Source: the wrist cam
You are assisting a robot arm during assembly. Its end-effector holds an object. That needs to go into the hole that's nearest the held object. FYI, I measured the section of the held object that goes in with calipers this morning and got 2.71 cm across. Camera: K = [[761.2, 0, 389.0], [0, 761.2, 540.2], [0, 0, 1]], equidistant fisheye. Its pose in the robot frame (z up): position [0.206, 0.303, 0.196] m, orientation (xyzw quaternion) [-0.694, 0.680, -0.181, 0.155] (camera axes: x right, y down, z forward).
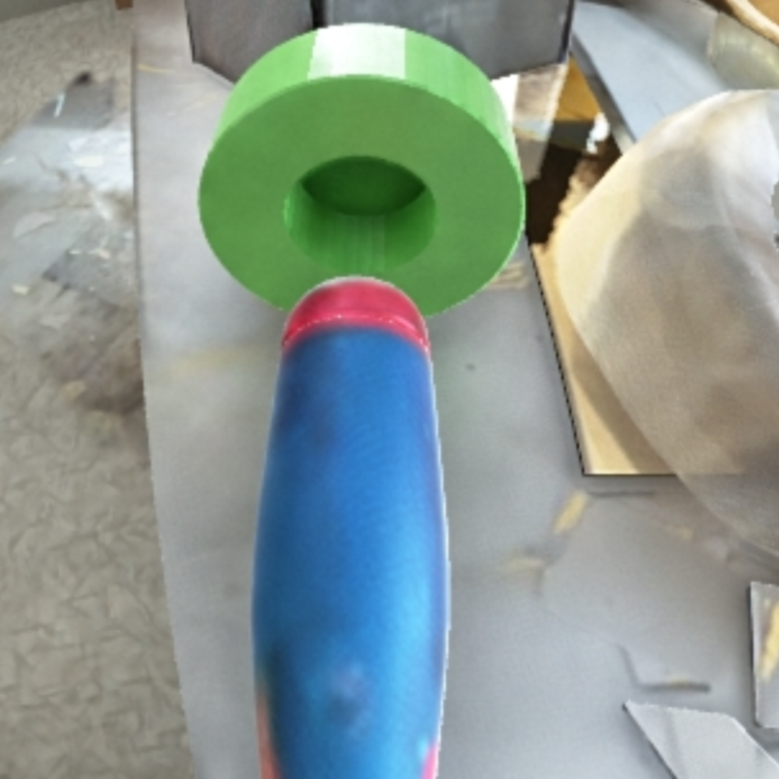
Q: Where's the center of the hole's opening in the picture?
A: (360, 218)
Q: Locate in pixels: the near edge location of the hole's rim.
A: (364, 155)
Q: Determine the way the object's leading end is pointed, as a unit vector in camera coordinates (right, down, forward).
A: [0.00, -0.92, 0.40]
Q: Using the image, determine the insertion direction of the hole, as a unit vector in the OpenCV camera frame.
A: [0.01, -0.89, 0.46]
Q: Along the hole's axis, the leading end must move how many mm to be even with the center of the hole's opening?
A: 30 mm
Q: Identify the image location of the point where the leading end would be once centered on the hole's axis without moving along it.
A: (354, 317)
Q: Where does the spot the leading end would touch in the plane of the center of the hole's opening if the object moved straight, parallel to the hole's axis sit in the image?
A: (361, 211)
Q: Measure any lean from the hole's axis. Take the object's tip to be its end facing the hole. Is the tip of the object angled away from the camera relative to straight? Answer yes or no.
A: no
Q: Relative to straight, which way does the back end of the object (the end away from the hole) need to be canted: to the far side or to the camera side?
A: Camera side
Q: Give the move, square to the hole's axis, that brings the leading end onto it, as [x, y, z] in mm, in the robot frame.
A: [0.0, 0.2, -1.7]
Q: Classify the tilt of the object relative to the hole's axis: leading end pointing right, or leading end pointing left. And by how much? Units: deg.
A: 1 degree left
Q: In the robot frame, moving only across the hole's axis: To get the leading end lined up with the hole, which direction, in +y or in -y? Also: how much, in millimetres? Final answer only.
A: 0 mm
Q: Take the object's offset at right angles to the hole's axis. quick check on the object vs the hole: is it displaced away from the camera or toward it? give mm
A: toward the camera, 2 mm
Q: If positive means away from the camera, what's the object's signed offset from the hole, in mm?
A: -2 mm
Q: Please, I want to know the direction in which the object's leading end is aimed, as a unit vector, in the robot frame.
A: [1.00, 0.02, 0.07]
